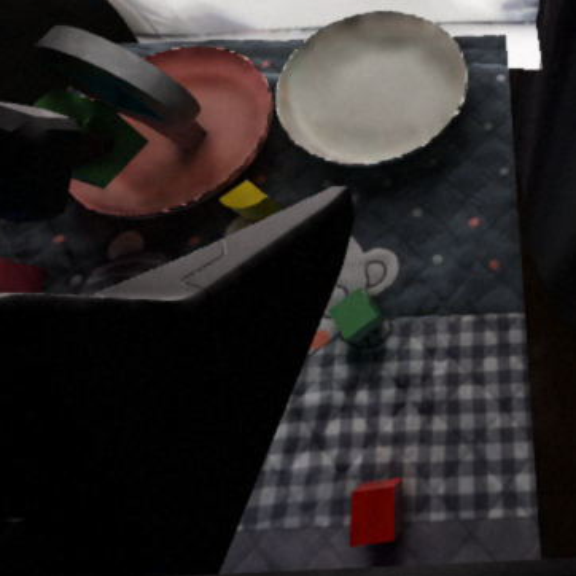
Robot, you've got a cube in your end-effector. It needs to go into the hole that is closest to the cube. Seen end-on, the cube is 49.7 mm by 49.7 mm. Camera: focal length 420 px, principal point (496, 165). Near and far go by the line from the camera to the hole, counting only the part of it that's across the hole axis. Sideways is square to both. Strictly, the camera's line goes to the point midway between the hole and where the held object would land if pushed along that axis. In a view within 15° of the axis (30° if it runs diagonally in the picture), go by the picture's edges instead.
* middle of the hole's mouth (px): (115, 95)
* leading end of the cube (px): (104, 115)
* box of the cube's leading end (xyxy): [53, 87, 150, 141]
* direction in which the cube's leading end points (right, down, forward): [0.30, -0.80, 0.52]
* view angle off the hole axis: 76.9°
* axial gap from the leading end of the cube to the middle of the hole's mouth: 17.9 mm
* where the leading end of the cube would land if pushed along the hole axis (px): (119, 98)
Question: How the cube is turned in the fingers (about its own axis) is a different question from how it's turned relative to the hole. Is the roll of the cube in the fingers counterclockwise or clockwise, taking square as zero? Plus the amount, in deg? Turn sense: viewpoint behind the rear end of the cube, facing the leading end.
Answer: clockwise, 0.6°
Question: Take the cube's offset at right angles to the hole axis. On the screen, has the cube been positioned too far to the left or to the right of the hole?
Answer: It has been positioned too far to the right.
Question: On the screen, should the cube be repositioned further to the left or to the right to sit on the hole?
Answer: It should be repositioned further to the left.
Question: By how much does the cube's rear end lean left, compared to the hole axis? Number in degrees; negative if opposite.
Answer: 5.3
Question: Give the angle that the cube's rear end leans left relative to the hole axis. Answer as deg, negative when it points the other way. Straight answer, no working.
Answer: 5.3
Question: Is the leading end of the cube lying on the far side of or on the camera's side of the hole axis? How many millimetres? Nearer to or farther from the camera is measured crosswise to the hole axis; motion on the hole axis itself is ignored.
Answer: Can't tell exactly from this view: somewhere between 9.0 mm to the camera's side and 14.0 mm to the far side. I'd look again from closer, or from another side.
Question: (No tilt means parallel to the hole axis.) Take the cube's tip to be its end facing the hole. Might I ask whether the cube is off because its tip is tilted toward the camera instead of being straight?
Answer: No
